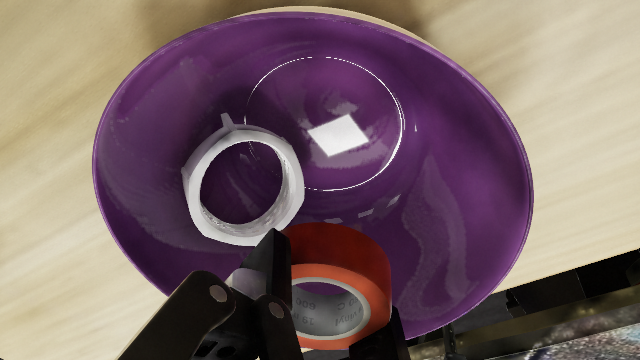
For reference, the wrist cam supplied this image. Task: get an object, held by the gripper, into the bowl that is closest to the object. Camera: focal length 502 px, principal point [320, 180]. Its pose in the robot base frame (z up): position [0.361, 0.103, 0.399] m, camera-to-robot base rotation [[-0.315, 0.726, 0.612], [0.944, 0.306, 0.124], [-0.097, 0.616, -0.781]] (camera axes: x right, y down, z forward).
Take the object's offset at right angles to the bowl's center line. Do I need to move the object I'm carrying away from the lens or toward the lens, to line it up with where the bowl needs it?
I need to move it toward the lens.
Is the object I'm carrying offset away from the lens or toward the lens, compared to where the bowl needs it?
It's offset away from the lens.
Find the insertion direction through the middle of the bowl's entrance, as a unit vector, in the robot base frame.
[0.00, 0.00, -1.00]
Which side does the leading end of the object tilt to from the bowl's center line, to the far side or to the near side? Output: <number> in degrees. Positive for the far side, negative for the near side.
-1
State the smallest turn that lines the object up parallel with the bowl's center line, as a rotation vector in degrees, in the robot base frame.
[1, -1, 0]
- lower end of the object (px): [323, 268]
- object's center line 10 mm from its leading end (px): [321, 289]
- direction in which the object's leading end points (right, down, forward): [0.09, -0.63, 0.77]
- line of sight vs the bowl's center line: 44°
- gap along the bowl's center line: 1.7 mm
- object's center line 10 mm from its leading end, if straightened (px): [321, 289]
